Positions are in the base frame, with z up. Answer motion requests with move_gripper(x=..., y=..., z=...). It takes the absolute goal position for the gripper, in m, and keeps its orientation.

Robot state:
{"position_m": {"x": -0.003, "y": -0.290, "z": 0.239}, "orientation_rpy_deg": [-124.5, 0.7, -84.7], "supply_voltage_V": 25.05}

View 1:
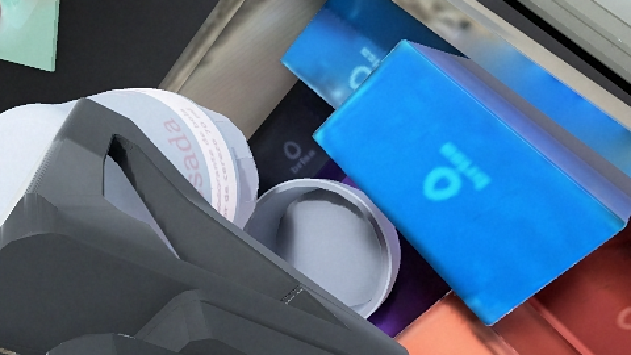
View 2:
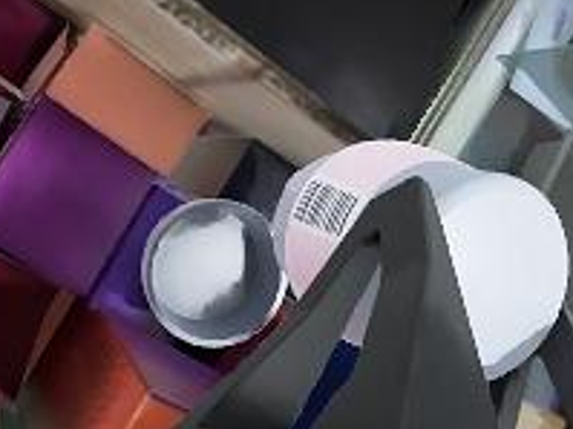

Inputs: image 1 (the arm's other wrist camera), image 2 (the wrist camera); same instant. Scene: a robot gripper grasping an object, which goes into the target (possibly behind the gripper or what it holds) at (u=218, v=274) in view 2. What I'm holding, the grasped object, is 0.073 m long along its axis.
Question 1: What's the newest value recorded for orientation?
[-124.5, 0.7, -84.7]
